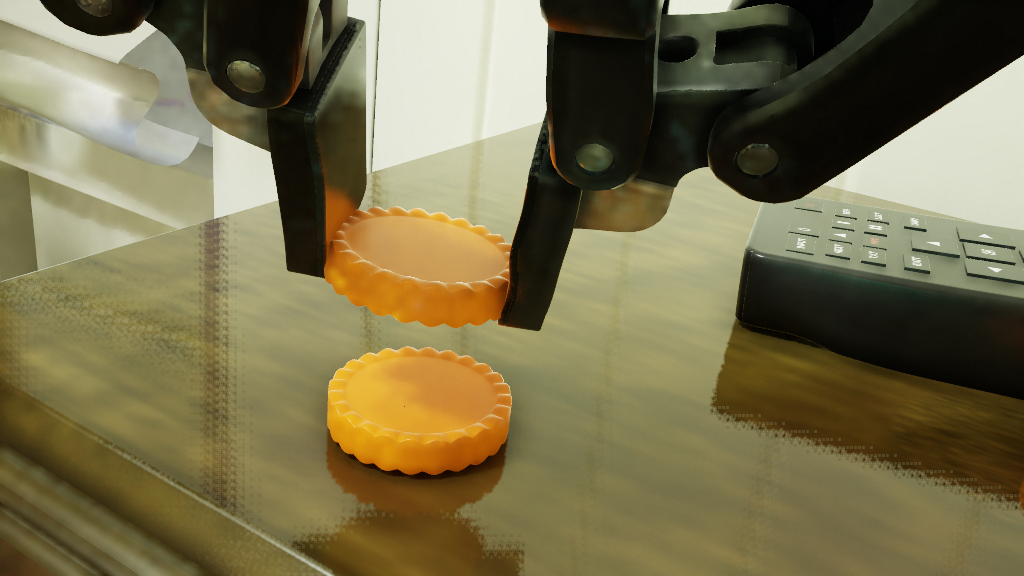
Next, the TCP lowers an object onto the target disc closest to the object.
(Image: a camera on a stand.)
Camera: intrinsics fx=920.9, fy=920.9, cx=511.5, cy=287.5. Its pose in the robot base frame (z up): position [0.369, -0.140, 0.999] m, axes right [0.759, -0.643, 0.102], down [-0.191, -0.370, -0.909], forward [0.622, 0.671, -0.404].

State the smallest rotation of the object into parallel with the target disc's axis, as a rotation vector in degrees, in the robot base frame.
[-4, -4, 0]

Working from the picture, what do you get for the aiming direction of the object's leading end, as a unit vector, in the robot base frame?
[-0.08, 0.07, -0.99]

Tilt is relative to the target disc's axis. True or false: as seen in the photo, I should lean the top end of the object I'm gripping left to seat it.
True

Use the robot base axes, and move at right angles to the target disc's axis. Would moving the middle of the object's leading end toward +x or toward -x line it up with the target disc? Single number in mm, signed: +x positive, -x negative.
1.5

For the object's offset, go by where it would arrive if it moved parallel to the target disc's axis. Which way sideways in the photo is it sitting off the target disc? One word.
left

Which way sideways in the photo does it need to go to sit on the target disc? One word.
right

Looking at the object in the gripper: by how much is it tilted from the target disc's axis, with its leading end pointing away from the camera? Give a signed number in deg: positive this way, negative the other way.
1
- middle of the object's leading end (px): (420, 282)
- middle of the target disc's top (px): (421, 388)
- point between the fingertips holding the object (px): (428, 257)
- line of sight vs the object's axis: 65°
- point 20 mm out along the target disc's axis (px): (428, 284)
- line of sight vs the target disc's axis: 59°
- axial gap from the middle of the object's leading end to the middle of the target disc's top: 20.6 mm
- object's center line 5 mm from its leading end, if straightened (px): (422, 253)
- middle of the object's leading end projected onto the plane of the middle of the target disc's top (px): (413, 390)
